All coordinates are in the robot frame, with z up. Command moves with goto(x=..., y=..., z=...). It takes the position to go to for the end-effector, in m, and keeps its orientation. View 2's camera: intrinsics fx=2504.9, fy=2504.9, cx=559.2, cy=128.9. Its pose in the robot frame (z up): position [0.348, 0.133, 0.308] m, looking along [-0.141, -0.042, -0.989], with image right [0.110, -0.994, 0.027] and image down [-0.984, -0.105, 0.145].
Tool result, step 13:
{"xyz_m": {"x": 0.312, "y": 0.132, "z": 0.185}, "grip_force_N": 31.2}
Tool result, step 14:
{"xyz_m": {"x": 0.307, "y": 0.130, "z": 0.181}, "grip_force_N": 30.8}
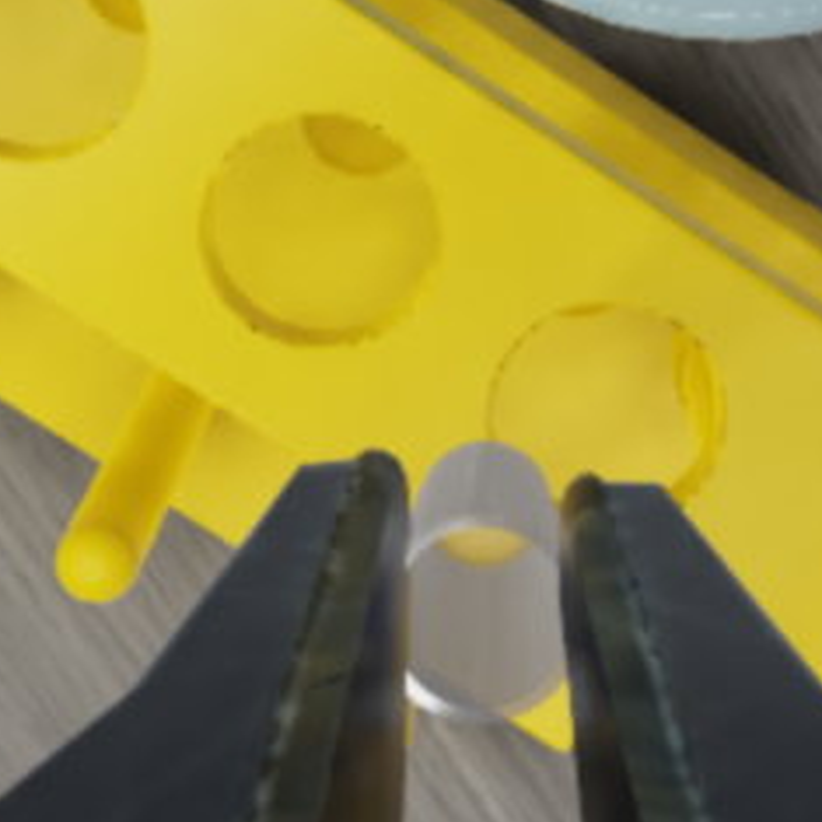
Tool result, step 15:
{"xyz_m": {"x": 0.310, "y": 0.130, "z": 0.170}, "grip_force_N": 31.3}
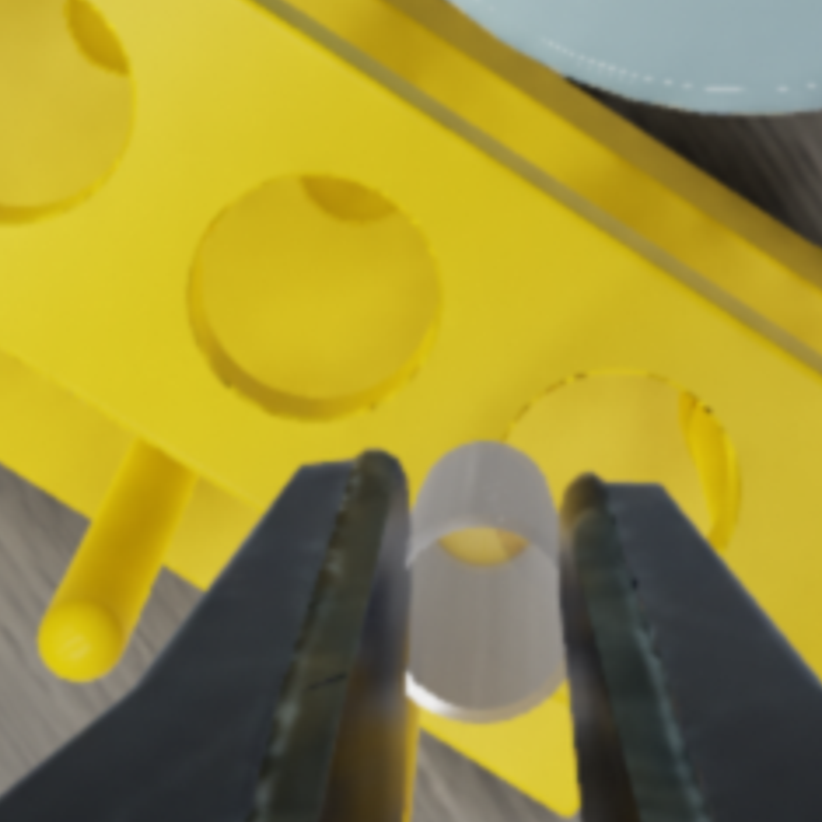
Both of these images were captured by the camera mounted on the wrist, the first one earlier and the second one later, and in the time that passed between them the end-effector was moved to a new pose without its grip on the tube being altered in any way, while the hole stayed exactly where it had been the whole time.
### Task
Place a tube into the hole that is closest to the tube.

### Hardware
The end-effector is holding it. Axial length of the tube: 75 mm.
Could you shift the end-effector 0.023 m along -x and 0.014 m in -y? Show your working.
Now at {"x": 0.310, "y": 0.130, "z": 0.170}
Move by {"x": -0.023, "y": -0.014, "z": 0.000}
x: 0.310 - 0.023 = 0.287
y: 0.130 - 0.014 = 0.116
z: 0.170 + 0.000 = 0.170
Final answer: goto(x=0.287, y=0.116, z=0.170)
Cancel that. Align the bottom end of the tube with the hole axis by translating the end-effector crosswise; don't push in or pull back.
goto(x=0.311, y=0.118, z=0.170)
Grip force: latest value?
31.3 N
